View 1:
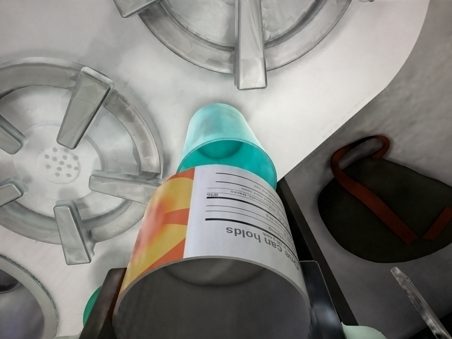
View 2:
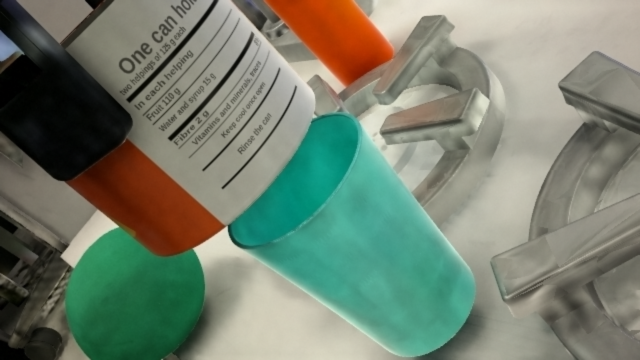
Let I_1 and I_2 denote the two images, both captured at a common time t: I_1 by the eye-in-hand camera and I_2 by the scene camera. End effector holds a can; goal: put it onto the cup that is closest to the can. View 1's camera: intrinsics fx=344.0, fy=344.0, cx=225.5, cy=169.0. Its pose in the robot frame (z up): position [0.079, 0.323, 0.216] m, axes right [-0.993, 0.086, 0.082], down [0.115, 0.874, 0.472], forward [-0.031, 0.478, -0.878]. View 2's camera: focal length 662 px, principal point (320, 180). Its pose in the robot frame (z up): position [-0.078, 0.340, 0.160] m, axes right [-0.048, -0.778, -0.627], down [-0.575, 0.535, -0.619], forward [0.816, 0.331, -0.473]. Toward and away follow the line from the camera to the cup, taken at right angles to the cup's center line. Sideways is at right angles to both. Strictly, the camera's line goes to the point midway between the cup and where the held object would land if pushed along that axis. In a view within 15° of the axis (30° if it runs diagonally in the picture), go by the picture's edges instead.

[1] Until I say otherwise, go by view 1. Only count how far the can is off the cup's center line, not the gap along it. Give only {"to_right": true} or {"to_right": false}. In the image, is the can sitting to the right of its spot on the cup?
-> {"to_right": false}
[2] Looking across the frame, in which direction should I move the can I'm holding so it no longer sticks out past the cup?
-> To the right.
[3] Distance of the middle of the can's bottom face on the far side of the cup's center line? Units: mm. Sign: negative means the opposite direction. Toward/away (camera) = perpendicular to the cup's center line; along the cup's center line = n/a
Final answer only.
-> 14
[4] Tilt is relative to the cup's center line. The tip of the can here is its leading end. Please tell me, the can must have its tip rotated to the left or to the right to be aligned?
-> To the left.
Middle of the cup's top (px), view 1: (226, 185)
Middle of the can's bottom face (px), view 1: (215, 224)
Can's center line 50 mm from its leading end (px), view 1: (213, 317)
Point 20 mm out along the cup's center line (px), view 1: (230, 210)
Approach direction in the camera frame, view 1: [-0.08, -0.47, 0.88]
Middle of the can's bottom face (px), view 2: (231, 168)
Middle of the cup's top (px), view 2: (290, 176)
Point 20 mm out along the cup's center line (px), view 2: (242, 129)
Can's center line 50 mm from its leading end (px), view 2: (97, 40)
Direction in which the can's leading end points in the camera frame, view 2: [0.64, 0.65, 0.41]
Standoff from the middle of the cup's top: 10 mm
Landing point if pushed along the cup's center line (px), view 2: (253, 188)
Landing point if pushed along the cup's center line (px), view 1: (214, 212)
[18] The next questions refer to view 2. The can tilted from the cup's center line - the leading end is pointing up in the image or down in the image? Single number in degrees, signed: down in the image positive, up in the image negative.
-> 1
